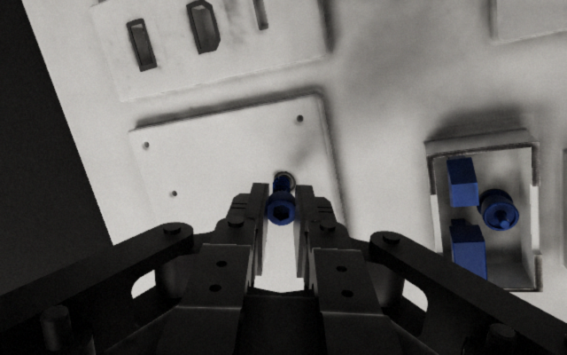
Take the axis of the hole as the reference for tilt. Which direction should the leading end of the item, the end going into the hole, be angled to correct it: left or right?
right
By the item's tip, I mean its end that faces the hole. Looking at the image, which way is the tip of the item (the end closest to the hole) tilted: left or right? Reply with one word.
left
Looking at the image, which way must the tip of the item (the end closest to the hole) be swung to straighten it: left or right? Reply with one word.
right
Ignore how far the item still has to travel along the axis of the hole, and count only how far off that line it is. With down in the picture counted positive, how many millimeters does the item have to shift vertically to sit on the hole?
2.9 mm
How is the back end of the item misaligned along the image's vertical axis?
Tilted down
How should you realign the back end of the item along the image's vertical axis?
Tilt it up
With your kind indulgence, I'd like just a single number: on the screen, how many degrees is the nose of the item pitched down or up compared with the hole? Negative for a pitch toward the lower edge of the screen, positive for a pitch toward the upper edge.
+4°
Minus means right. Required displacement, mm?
1.5 mm
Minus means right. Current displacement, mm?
-1.5 mm
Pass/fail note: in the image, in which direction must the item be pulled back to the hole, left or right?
Left
